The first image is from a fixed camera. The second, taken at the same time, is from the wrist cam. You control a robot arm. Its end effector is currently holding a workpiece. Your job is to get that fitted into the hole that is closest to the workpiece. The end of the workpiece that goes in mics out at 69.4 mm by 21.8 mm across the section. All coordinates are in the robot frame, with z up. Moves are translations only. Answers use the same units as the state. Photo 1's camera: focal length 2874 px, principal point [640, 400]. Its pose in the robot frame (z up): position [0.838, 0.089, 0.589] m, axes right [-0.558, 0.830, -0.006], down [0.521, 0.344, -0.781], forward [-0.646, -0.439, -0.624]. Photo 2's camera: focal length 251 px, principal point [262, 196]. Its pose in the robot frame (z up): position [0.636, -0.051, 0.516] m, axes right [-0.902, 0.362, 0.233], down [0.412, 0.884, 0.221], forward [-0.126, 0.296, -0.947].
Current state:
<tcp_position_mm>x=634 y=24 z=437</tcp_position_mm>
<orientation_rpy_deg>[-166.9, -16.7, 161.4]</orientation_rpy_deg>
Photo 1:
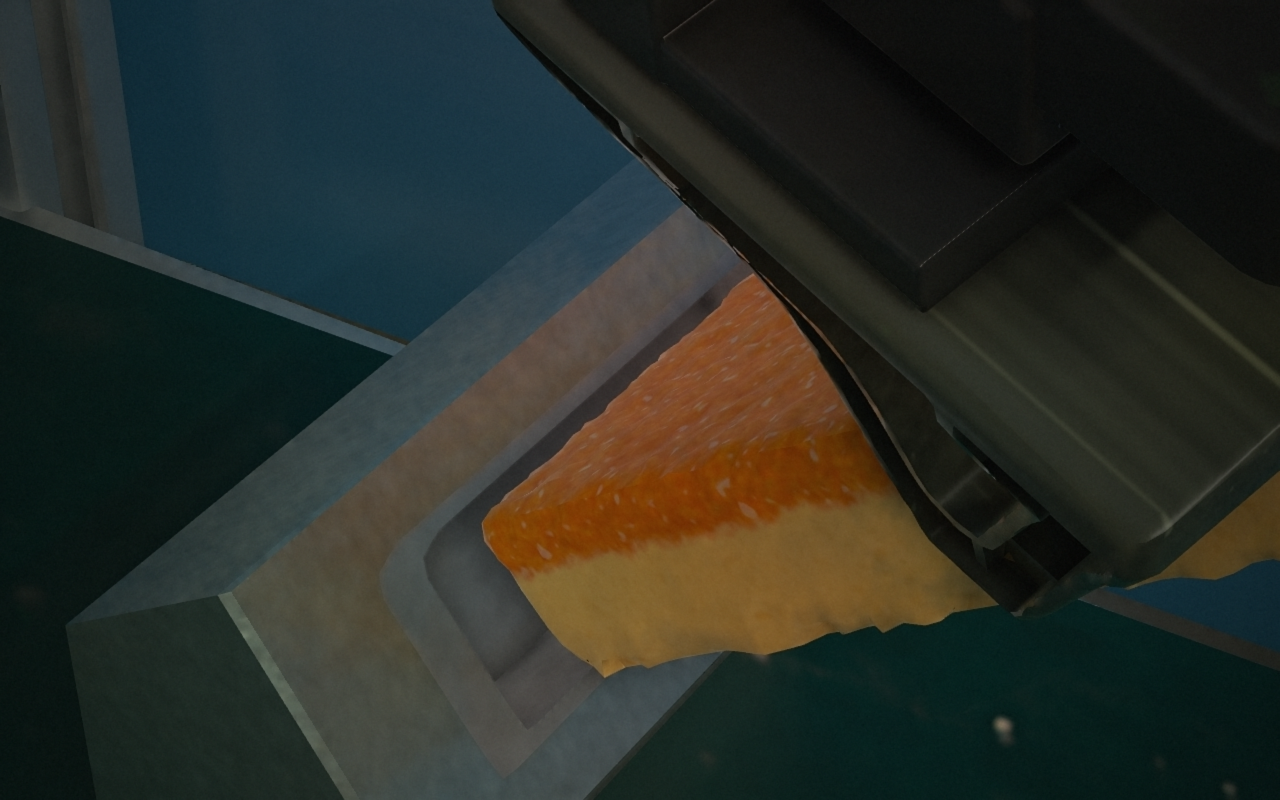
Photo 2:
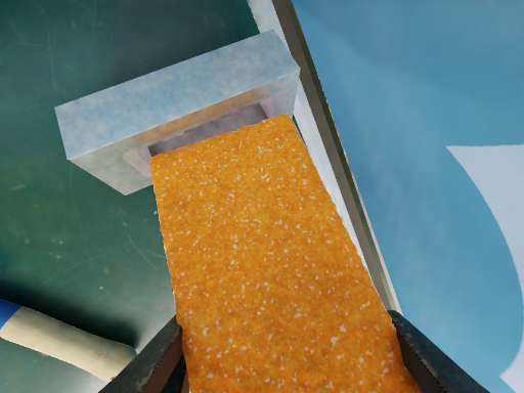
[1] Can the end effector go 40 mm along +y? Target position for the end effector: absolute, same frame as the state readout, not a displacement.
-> x=634 y=64 z=437
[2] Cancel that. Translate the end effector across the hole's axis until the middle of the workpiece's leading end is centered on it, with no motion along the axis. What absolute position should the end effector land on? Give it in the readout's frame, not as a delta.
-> x=637 y=25 z=435
